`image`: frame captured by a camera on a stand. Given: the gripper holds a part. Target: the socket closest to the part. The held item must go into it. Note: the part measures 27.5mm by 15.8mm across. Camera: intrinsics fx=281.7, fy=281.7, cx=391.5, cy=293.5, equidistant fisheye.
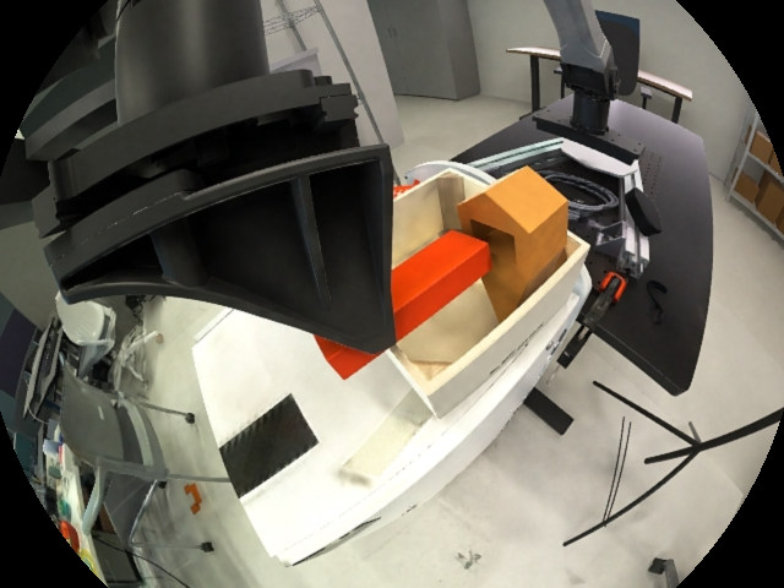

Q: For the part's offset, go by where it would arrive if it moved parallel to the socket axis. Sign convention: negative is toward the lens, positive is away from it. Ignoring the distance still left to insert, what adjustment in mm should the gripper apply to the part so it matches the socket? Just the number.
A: -11
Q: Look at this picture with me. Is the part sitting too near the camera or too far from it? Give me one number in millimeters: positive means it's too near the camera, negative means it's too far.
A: -11 mm
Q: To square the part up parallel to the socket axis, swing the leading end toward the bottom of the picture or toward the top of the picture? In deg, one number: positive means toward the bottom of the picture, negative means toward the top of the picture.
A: -1
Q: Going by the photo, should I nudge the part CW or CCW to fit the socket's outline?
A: Nudge it 4° CW.
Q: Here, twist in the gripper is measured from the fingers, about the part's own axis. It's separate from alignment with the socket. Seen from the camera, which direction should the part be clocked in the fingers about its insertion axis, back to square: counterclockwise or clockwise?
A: counterclockwise
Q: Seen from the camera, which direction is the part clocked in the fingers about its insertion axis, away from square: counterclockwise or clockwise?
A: clockwise
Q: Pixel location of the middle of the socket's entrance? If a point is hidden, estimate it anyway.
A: (492, 240)
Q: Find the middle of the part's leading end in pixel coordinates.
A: (472, 247)
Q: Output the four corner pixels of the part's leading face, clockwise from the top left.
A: (451, 229), (488, 242), (493, 268), (458, 252)
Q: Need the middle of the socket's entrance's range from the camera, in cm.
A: 14.5 cm
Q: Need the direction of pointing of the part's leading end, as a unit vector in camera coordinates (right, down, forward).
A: [0.80, -0.56, 0.21]
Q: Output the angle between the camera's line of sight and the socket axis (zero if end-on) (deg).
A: 56
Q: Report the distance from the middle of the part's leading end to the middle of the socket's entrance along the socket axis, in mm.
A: 6
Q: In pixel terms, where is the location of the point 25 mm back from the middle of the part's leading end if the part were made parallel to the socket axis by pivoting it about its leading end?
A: (437, 274)
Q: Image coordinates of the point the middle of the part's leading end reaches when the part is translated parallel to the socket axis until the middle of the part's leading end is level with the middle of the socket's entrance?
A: (479, 242)
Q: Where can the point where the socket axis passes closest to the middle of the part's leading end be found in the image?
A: (485, 247)
